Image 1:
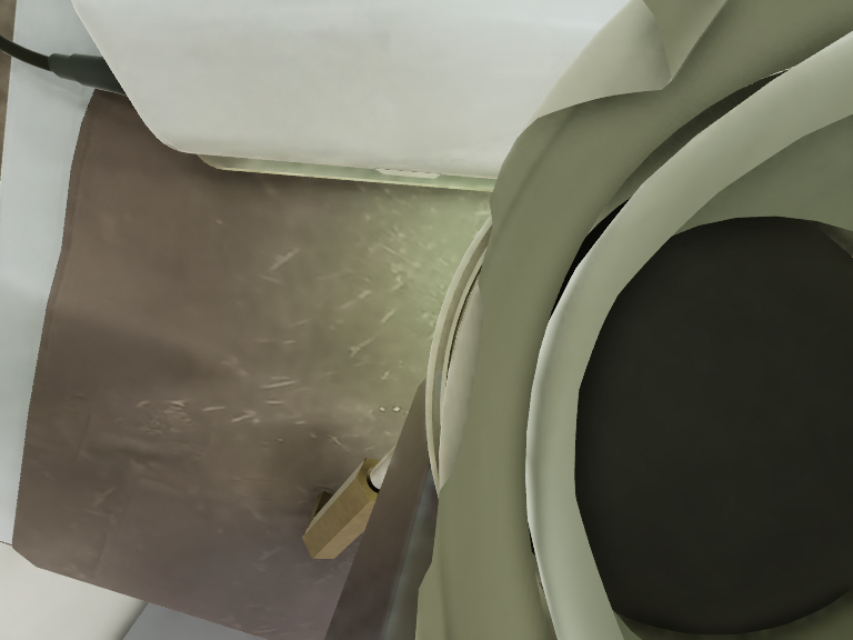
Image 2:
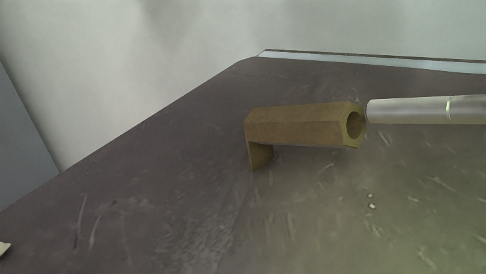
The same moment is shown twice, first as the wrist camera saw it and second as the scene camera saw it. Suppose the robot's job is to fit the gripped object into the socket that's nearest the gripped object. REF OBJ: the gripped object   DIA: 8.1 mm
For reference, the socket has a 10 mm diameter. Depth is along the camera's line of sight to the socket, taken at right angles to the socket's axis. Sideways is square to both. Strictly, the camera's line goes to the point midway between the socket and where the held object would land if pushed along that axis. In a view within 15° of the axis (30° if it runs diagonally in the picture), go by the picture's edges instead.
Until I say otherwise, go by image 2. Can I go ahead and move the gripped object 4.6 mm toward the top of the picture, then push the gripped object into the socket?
No. That move goes the wrong way. Move the gripped object 4.6 mm toward the bottom of the picture. Then guide it straight in.
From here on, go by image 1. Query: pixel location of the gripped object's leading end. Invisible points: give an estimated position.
(380,479)
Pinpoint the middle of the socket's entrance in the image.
(379,479)
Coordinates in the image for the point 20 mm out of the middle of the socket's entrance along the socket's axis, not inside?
(408,450)
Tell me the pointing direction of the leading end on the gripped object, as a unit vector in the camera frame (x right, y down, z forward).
[-0.53, 0.69, 0.50]
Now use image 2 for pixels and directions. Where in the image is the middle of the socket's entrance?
(354,125)
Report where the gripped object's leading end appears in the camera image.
(370,111)
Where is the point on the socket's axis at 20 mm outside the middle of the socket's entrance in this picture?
(411,124)
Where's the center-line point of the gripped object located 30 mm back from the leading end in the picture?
(472,109)
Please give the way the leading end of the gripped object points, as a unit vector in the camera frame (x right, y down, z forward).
[-0.65, -0.04, 0.76]
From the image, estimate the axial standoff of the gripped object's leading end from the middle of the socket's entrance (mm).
6.4 mm
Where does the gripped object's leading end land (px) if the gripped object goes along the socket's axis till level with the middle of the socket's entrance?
(354,112)
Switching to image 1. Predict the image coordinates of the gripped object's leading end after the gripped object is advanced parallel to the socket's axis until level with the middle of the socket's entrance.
(371,488)
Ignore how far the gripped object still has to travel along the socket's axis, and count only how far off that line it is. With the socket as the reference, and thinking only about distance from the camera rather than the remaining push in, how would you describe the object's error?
Closer to the camera than the target
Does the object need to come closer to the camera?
No.
